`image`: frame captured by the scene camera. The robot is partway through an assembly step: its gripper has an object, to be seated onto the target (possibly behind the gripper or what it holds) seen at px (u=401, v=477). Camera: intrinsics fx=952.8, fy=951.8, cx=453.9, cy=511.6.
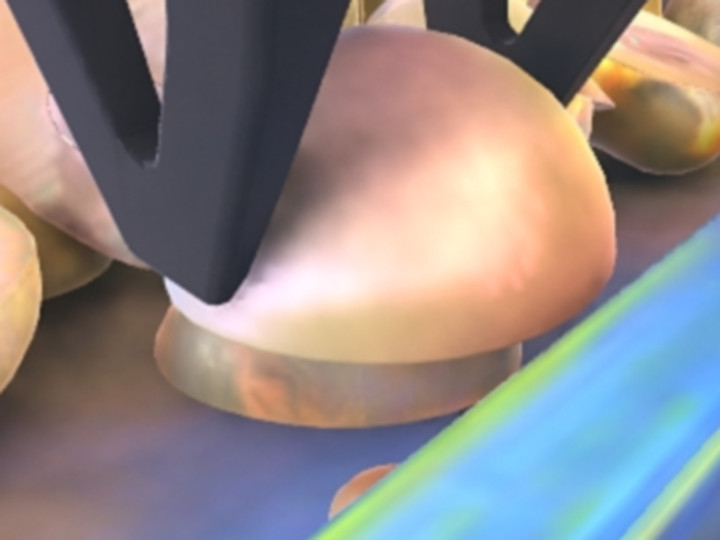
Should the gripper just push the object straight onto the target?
Yes. It's lined up and straight, so guide it straight on.
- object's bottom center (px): [391, 255]
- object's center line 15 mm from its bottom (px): [383, 133]
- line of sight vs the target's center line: 52°
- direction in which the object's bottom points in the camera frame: [0.02, 0.78, 0.63]
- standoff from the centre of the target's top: 36.3 mm
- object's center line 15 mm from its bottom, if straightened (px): [383, 134]
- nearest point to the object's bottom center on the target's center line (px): [384, 252]
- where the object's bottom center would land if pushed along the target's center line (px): [408, 482]
